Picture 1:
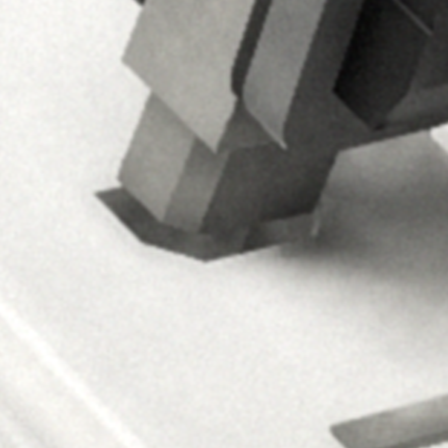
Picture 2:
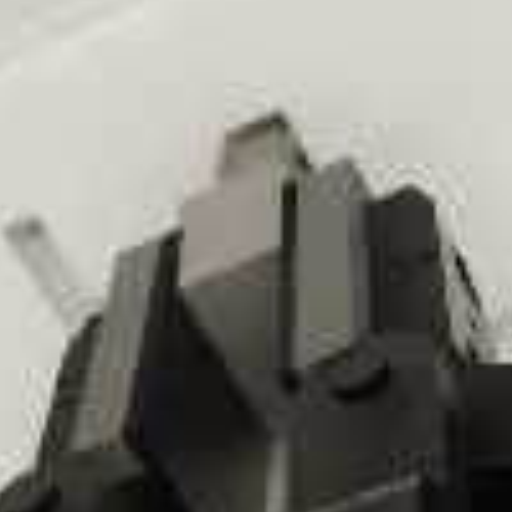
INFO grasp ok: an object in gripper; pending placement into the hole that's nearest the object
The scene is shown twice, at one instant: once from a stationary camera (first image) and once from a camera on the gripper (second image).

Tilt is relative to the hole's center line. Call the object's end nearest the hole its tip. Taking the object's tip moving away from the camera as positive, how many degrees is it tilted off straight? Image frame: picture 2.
-4°

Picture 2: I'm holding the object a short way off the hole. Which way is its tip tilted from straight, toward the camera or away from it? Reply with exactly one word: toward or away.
toward

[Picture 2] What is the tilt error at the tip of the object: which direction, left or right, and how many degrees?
Left, 2°

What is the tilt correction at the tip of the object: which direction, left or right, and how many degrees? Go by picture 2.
Right, 2°
